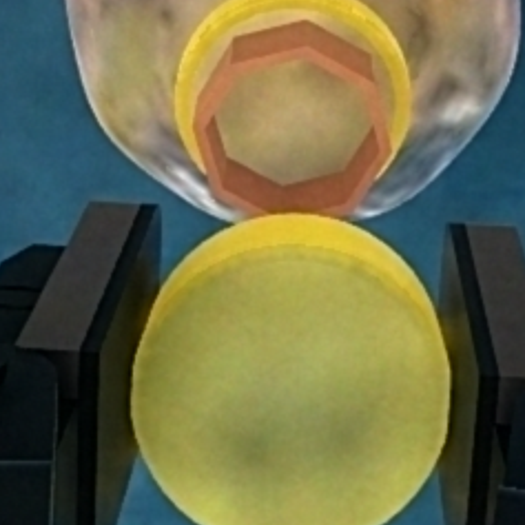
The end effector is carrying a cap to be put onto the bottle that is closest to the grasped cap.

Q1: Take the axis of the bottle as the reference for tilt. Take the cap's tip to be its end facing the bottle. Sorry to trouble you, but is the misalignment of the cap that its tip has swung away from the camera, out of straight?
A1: Yes
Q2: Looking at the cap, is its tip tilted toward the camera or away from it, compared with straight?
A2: away
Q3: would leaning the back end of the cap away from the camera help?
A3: yes
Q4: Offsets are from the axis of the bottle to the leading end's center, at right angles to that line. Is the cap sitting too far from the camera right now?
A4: Yes
